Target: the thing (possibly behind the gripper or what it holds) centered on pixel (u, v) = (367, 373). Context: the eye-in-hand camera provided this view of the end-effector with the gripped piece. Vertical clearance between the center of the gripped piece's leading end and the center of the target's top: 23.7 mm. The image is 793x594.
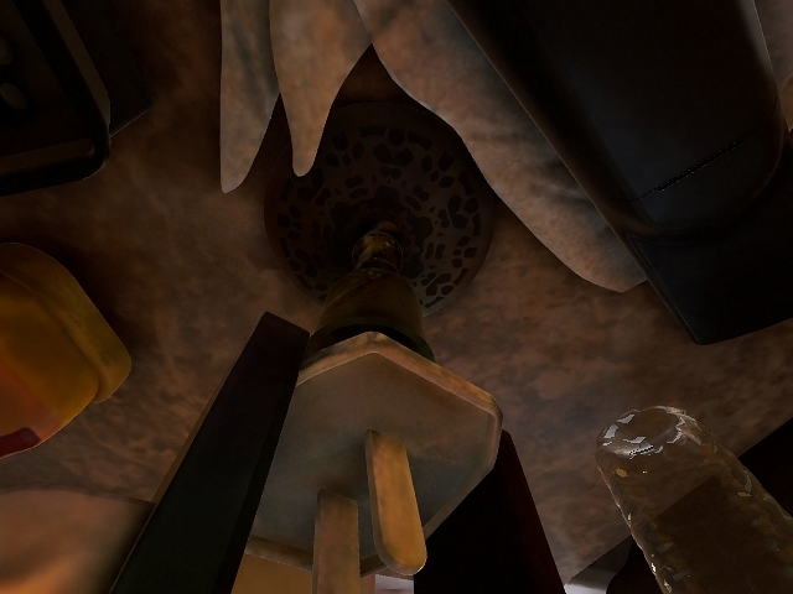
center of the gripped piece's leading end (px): (359, 461)
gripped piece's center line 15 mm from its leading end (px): (366, 566)
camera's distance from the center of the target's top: 7.9 cm
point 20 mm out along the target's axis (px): (360, 457)
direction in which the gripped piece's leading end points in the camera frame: [-0.14, -0.37, 0.92]
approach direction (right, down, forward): [-0.01, -0.51, 0.86]
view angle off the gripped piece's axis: 46 degrees
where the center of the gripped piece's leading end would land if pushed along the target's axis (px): (368, 358)

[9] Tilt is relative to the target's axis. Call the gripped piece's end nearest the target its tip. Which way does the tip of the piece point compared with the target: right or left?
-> Left

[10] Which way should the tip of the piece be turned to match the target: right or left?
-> Right

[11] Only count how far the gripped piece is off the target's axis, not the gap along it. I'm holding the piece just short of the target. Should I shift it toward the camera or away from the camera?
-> I should shift it away from the camera.

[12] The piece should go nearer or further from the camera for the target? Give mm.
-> Further, 4.3 mm.

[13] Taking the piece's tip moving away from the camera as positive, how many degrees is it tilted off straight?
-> 9°
